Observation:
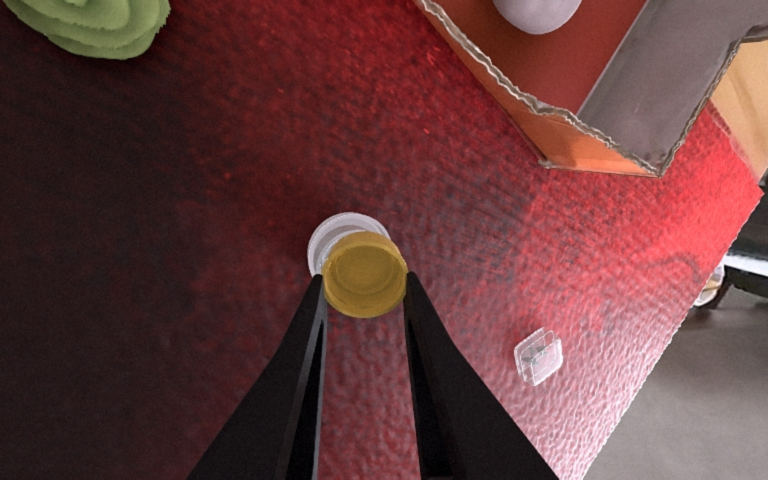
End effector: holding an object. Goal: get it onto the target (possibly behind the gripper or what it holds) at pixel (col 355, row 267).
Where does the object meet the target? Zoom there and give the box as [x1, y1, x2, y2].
[270, 140, 470, 340]
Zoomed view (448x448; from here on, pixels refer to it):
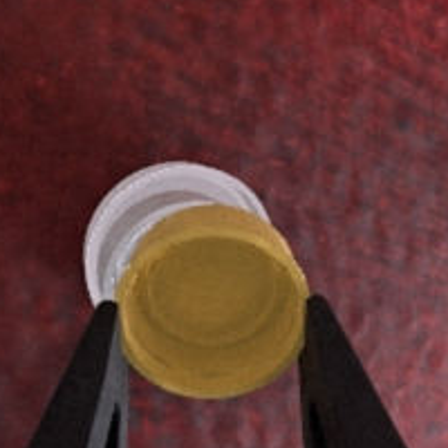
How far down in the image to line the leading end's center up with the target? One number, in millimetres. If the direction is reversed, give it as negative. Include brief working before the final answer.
Leading end at [212, 279], target at [191, 285]
Gap along the axis ≈ 13.6 mm
Pushed straight on, it lands at [190, 255]
Its miss has a component of 29.6 px up in the image
Scale that way ≈ 4.7 px/mm
Offset = 29.6 / 4.7 = 6.3 mm
Answer: 6.3
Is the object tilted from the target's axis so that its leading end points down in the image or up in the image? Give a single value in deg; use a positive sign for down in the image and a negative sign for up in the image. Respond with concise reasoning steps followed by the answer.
Leading end at [212, 279]
10 mm back along its center line: [213, 308]
If it were straight, that would be at [232, 301]
The difference has a component of 5.6 px down in the image
At about 5.57 px/mm, that's 5.6 / 5.57 = 1.0 mm
Its rear end leans asin(1.0 / 10) = 6° that way, so its leading end points up in the image
Answer: -6
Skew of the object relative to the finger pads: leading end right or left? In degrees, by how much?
0 deg
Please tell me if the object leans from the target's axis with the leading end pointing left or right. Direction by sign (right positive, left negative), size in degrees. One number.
18
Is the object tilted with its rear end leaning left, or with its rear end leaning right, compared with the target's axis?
left
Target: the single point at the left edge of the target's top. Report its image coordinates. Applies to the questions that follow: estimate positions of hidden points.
[102, 298]
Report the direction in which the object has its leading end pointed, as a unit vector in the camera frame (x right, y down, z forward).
[-0.07, -0.39, 0.92]
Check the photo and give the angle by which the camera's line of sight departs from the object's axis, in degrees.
28 deg
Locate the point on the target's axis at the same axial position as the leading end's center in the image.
[212, 312]
